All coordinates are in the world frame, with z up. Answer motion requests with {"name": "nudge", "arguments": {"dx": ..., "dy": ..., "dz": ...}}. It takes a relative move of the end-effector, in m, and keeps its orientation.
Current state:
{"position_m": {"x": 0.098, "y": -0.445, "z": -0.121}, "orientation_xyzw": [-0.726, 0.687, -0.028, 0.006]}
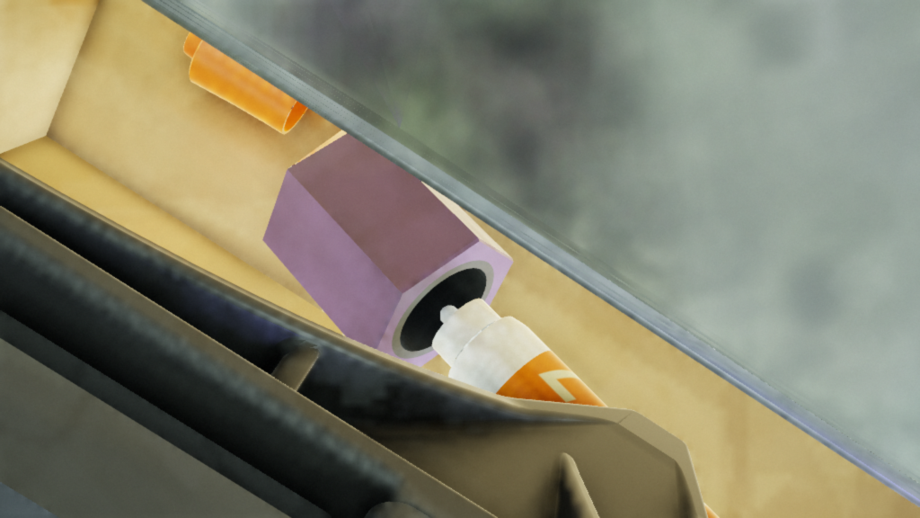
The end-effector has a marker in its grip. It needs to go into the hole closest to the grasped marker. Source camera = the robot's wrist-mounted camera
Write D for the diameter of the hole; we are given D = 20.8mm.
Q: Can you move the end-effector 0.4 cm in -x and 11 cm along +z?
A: {"name": "nudge", "arguments": {"dx": -0.004, "dy": 0.000, "dz": 0.110}}
